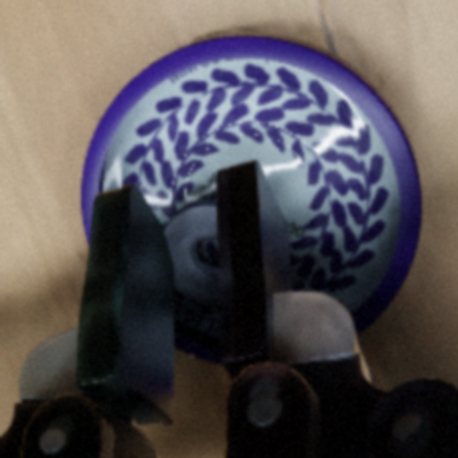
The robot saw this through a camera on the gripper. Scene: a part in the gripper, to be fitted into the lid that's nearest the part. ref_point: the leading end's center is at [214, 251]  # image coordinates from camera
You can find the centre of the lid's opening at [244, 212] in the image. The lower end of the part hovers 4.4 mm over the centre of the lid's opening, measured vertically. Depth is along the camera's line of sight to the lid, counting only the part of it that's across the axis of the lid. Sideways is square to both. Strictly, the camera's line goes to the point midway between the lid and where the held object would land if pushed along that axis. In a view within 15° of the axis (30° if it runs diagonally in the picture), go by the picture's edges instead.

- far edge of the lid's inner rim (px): [178, 333]
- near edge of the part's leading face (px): [238, 206]
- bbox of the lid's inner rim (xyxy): [99, 58, 400, 352]
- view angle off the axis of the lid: 17 degrees
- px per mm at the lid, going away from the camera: 5.0
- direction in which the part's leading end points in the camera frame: [0.20, -0.33, 0.92]
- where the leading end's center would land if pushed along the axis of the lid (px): [218, 244]
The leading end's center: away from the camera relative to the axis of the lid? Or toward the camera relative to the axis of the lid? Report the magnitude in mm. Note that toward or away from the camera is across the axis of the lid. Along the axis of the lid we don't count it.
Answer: away, 8.3 mm
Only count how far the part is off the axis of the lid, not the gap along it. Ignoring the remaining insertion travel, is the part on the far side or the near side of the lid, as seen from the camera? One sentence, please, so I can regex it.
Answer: It is on the far side.
